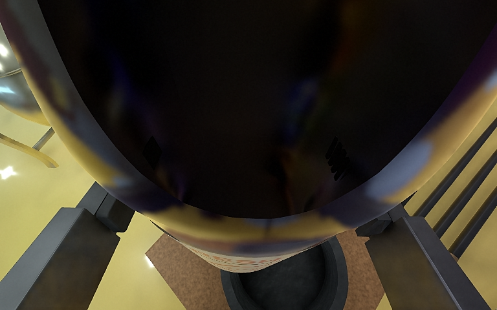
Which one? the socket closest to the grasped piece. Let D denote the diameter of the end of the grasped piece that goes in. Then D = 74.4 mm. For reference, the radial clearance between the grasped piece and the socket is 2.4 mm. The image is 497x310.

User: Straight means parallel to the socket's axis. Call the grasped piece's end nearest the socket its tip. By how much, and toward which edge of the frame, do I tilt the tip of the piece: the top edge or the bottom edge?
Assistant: 11° toward the top edge
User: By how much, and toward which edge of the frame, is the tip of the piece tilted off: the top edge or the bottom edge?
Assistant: 11° toward the bottom edge
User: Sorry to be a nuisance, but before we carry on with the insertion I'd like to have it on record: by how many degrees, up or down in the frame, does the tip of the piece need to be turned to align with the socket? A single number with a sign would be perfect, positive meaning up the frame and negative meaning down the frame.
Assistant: +11°
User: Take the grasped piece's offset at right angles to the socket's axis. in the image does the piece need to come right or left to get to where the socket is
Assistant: right
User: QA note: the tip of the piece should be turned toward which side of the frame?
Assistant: Right
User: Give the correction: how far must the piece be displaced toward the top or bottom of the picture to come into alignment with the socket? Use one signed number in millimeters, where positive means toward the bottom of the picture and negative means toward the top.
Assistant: +33 mm
